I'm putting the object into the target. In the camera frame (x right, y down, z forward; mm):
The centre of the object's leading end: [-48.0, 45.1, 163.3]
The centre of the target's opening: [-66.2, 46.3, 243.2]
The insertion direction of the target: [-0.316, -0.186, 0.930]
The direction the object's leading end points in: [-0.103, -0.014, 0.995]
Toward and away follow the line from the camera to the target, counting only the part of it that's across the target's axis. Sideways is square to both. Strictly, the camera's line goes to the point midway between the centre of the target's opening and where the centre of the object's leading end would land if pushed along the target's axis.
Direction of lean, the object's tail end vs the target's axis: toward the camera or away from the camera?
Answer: toward
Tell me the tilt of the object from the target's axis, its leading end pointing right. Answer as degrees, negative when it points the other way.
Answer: 11
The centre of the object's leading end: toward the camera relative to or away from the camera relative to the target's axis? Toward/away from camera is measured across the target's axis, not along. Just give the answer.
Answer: toward
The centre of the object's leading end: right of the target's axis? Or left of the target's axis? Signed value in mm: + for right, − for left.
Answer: -6.3
